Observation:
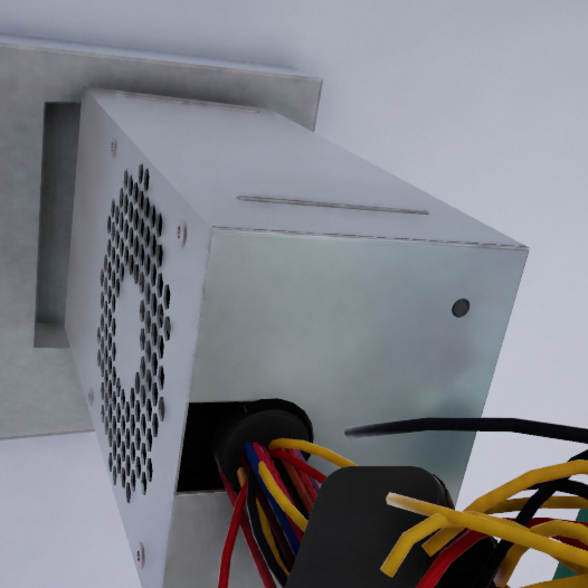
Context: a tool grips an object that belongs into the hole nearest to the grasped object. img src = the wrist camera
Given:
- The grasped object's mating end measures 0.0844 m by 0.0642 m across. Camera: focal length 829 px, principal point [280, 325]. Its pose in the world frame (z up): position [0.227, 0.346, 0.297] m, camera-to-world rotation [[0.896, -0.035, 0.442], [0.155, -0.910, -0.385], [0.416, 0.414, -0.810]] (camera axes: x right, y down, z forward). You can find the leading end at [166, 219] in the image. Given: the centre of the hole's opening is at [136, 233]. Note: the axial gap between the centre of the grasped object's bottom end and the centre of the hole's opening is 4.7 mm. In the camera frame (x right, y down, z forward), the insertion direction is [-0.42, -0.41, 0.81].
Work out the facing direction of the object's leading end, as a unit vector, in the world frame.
[0.08, -0.02, -1.00]

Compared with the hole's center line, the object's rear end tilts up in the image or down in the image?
Up

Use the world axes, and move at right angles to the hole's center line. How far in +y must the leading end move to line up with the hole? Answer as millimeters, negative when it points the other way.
-7

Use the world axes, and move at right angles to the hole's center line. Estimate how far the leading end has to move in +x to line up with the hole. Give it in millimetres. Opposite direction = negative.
-9

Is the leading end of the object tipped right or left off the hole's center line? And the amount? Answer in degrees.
5° right

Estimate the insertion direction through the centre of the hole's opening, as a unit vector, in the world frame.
[0.00, 0.00, -1.00]

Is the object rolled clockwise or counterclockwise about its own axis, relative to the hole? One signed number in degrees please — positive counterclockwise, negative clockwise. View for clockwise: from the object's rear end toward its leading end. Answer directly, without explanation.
-1

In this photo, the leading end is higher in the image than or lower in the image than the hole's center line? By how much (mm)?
5 mm higher

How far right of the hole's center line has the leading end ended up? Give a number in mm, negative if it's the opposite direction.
10
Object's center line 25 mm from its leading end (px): [183, 241]
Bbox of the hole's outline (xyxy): [33, 99, 240, 349]
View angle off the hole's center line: 25°
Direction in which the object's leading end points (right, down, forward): [-0.34, -0.40, 0.85]
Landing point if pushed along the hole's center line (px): [161, 215]
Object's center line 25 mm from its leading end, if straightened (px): [189, 243]
